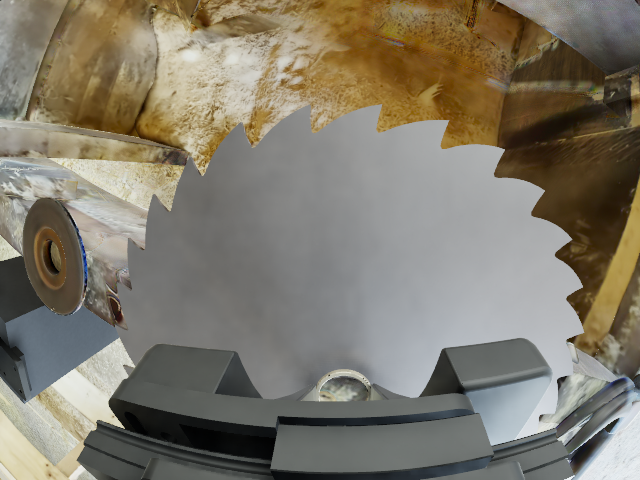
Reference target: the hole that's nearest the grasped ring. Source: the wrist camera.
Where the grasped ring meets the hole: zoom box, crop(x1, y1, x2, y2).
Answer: crop(290, 320, 410, 440)
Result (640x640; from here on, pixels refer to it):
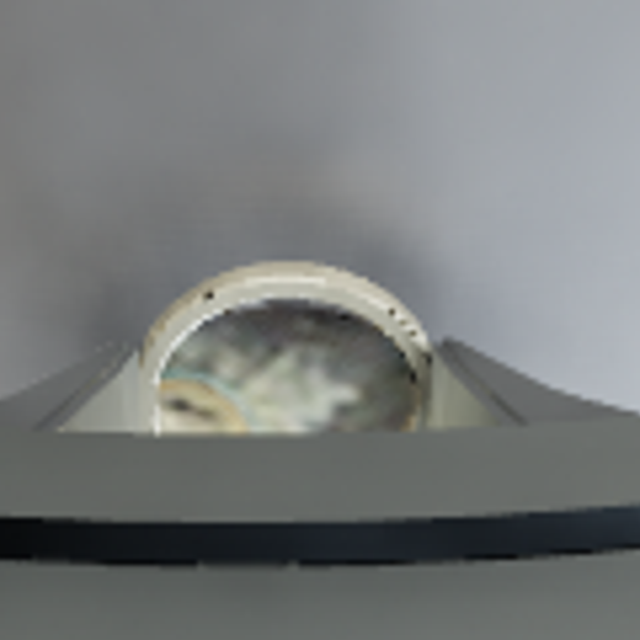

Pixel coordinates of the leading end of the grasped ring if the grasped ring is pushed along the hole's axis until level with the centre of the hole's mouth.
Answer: (287, 361)

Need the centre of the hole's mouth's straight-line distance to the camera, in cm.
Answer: 17.8 cm

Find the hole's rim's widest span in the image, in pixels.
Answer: 290 px

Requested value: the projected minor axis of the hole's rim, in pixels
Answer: 214 px

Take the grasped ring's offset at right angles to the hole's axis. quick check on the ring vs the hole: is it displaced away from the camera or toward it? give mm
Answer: toward the camera, 8.0 mm

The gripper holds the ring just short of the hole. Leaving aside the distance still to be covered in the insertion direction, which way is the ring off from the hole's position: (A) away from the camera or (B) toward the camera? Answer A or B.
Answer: B

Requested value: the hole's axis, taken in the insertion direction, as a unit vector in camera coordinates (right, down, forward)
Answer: [0.11, -0.17, 0.98]

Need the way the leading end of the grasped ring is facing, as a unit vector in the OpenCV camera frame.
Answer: [0.07, -0.07, 0.99]

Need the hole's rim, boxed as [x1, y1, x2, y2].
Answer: [143, 306, 432, 520]

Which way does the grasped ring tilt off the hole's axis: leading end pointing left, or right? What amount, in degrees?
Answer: Left, 2 degrees

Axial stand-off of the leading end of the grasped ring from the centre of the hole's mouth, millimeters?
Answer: 4.9 mm

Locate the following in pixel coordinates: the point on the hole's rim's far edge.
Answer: (280, 522)

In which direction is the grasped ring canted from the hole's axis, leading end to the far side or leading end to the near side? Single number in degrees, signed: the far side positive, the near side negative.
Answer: 5

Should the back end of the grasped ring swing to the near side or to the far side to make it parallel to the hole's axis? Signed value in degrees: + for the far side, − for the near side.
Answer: 5

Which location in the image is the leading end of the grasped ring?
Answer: (285, 389)

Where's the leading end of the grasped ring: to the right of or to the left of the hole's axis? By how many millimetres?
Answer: Left, 0.5 mm

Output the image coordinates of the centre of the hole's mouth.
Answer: (288, 419)

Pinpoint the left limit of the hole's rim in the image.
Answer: (142, 410)
